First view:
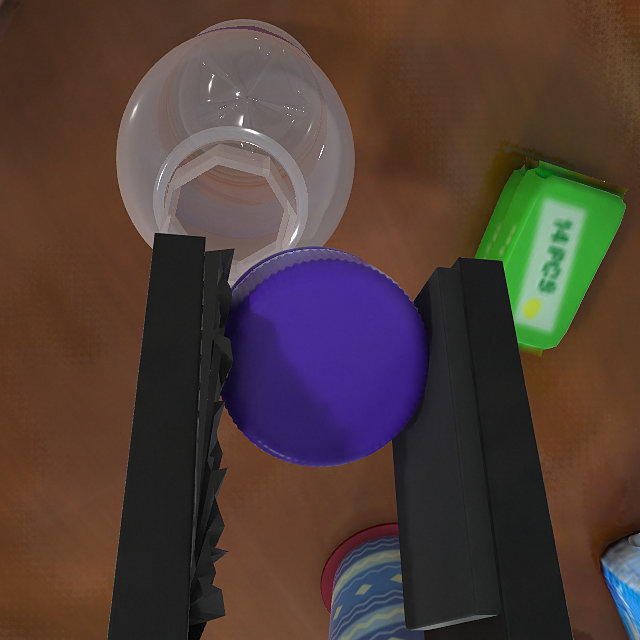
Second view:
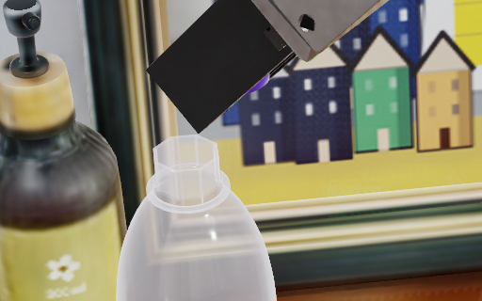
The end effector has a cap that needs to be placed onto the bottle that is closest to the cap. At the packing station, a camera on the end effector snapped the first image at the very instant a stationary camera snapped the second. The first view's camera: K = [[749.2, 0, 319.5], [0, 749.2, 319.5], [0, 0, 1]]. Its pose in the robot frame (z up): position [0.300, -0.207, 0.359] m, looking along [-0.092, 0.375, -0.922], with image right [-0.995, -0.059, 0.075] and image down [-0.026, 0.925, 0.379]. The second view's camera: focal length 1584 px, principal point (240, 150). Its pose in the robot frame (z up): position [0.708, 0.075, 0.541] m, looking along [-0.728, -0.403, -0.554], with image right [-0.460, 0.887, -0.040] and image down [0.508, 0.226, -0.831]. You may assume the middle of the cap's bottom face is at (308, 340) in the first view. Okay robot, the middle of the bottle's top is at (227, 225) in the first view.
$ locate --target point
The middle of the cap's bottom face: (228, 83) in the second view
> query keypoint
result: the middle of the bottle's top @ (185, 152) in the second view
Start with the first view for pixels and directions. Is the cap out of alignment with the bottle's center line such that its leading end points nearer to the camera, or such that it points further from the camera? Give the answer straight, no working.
Further
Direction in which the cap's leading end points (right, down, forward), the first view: [-0.18, -0.21, 0.96]
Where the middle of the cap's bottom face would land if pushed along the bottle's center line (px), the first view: (300, 287)
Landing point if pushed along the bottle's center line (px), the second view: (231, 140)
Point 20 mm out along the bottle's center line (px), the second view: (182, 105)
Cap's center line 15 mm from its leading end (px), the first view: (326, 366)
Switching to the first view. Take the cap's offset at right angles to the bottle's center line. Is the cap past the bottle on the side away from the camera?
Yes
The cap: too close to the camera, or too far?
Too far
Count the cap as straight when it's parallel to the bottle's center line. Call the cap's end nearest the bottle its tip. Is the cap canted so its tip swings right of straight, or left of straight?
Left
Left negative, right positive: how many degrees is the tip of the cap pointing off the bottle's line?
-6°
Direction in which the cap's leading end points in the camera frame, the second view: [0.15, 0.90, 0.40]
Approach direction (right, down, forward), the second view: [0.04, 0.83, 0.55]
